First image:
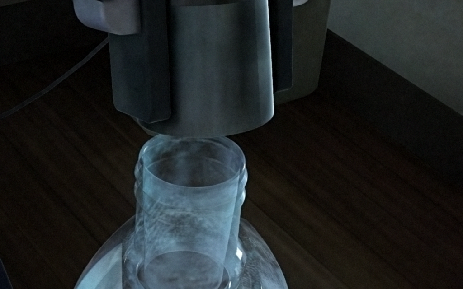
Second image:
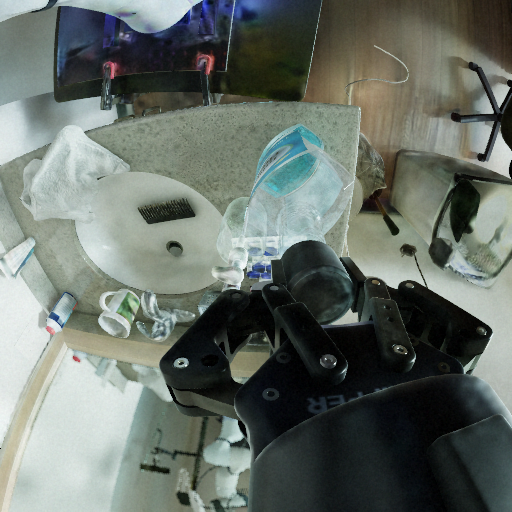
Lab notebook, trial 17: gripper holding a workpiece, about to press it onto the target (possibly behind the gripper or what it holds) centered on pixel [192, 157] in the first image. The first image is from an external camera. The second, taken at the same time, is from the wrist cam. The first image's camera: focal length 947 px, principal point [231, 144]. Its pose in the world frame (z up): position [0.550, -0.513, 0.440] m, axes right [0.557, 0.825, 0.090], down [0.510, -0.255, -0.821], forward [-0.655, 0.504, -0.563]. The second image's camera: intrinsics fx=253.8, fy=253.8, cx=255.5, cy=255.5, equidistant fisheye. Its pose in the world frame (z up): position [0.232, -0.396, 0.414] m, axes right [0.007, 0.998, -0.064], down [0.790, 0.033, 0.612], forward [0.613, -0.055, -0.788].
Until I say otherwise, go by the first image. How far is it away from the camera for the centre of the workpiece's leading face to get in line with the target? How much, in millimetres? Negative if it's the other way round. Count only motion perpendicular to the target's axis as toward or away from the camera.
-1
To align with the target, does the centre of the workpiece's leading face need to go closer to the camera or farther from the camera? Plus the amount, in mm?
1 mm closer
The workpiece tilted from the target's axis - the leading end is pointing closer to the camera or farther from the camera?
Closer
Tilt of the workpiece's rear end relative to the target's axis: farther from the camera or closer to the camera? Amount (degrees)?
14° farther
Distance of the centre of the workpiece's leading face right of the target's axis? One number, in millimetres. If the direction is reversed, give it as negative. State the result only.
3
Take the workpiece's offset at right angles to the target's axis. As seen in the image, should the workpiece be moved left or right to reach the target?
Left
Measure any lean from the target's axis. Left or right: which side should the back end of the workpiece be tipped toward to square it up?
Right
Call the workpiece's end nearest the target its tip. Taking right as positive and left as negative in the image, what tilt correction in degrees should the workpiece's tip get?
-7°
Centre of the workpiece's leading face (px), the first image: [205, 116]
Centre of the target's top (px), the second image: [303, 253]
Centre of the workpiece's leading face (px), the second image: [308, 267]
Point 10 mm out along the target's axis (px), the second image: [304, 261]
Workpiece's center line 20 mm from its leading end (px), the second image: [314, 281]
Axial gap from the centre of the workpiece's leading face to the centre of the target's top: 15 mm
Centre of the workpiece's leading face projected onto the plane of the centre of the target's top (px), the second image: [306, 254]
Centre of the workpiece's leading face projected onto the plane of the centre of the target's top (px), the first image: [202, 156]
